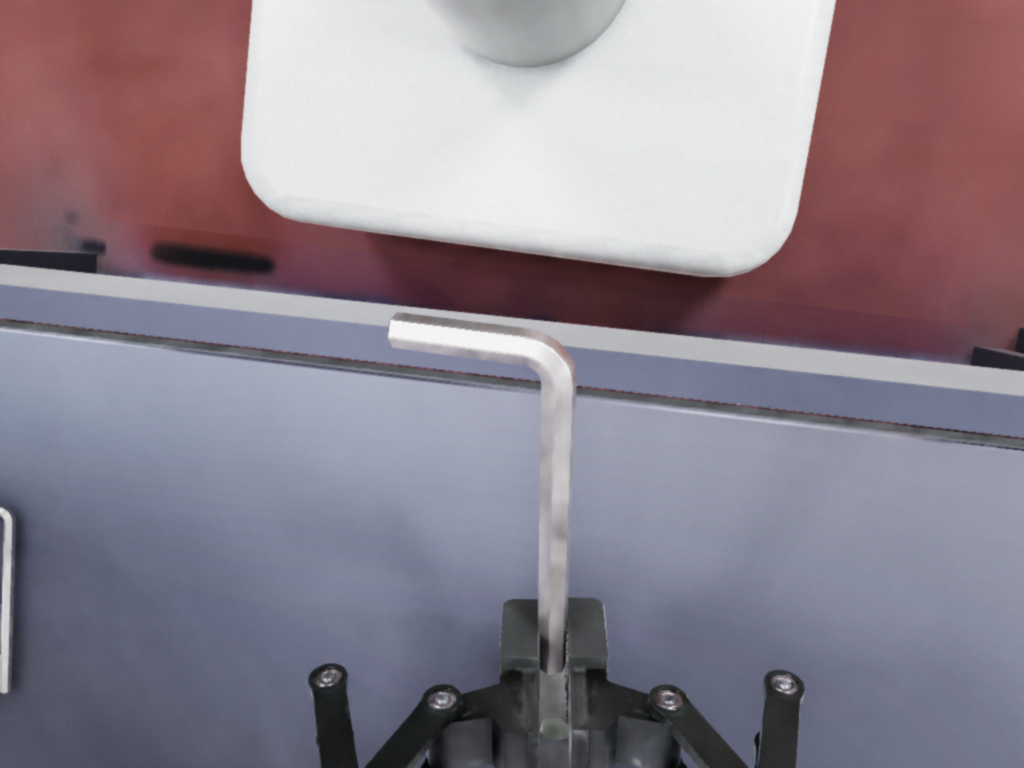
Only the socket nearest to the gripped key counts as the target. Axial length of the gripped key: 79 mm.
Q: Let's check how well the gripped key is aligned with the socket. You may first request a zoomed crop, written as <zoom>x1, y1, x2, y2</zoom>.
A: <zoom>390, 468, 690, 768</zoom>
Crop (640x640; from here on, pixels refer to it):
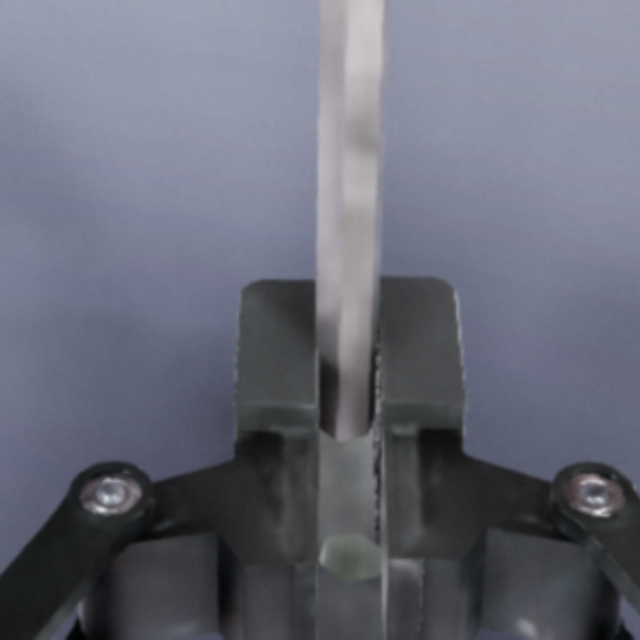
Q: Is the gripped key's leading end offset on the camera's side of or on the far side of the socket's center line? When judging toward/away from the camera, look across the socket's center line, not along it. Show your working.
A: Leading end at (344, 419), socket at (352, 557)
Gap along the axis ≈ 21.3 mm
Pushed straight in, it lands at (327, 587)
Its miss has a component of 34.1 px towards the camera
Scale that way ≈ 7.04 px/mm
Offset = 34.1 / 7.04 = 4.8 mm
Final answer: camera's side
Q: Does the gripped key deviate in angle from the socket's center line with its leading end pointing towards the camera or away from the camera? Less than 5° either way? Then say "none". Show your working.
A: If it were straight, the gripped key would be seen about 51° from end-on
It's seen about 40° from end-on
Its back end leans 51 - 40 = 11° towards the camera, so its leading end points away from the camera
Final answer: away
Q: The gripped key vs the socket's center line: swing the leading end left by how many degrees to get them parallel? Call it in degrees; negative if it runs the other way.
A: 3
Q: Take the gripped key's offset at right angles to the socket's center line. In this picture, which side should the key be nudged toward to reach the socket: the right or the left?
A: It should be nudged toward the right.
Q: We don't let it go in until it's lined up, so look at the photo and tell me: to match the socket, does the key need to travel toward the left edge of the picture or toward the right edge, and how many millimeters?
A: Toward the right edge, 2.3 mm
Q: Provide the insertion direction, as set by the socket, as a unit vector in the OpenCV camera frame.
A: [-0.07, 0.93, 0.35]
